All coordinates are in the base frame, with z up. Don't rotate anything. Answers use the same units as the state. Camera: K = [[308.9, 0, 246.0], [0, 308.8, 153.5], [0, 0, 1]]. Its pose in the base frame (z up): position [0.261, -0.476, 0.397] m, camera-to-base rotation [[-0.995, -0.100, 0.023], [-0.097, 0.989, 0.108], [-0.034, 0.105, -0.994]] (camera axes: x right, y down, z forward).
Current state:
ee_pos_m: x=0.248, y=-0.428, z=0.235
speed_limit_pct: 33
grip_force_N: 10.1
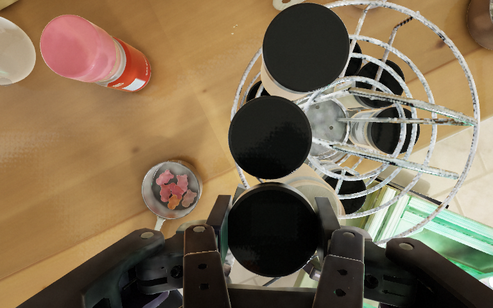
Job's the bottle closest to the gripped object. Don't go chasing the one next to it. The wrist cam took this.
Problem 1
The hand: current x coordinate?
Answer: 0.248

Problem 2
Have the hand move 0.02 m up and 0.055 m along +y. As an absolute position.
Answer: x=0.248, y=-0.373, z=0.255

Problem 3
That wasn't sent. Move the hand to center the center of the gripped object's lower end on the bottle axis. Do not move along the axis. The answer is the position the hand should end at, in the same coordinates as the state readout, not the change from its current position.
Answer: x=0.227, y=-0.429, z=0.235
